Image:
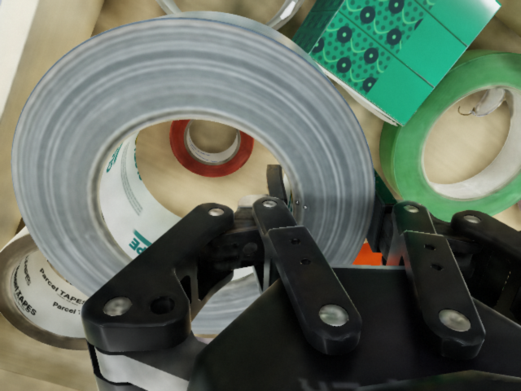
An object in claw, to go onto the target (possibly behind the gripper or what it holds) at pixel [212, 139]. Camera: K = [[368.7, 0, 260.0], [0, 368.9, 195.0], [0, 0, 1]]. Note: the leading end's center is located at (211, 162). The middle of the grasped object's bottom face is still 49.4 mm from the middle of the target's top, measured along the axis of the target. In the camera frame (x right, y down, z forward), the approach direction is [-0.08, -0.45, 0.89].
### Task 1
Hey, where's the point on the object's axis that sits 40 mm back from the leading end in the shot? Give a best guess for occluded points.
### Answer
(200, 202)

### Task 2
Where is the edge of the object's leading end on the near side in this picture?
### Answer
(226, 11)

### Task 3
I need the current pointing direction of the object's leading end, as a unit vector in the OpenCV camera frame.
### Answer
[0.00, -0.48, 0.88]

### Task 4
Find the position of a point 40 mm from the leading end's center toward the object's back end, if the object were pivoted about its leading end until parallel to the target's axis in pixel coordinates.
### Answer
(207, 198)

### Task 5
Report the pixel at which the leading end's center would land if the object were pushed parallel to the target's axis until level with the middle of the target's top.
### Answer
(214, 133)

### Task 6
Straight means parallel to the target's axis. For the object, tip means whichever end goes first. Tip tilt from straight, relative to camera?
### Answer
3° toward the camera.

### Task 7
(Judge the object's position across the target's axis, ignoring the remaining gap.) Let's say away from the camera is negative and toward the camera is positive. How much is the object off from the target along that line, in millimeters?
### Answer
+3.9 mm

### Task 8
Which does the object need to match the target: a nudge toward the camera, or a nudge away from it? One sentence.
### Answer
It needs a nudge away from the camera.

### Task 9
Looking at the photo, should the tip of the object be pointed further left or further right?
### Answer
It should be pointed further left.

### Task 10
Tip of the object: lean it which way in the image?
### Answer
Left
